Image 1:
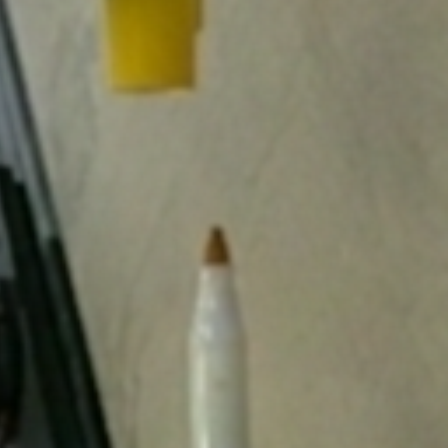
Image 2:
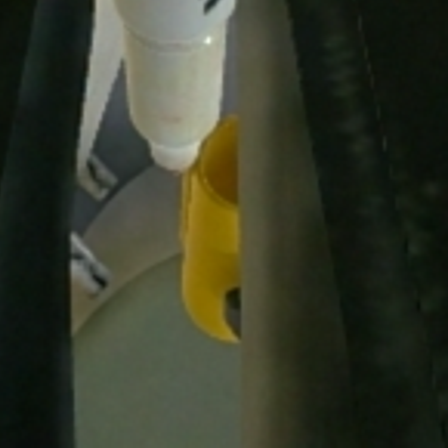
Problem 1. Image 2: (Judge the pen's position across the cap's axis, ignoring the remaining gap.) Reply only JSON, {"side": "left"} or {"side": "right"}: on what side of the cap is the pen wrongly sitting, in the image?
{"side": "left"}

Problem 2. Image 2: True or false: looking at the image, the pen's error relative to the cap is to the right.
False

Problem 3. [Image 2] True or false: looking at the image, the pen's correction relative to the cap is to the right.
True

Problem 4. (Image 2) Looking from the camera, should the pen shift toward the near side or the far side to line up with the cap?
Far side

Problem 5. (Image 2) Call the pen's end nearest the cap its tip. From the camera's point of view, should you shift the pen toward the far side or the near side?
The far side

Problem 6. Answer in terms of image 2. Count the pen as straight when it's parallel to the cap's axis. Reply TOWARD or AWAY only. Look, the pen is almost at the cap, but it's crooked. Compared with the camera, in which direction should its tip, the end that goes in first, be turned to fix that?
AWAY

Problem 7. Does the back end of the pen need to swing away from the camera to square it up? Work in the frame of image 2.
No
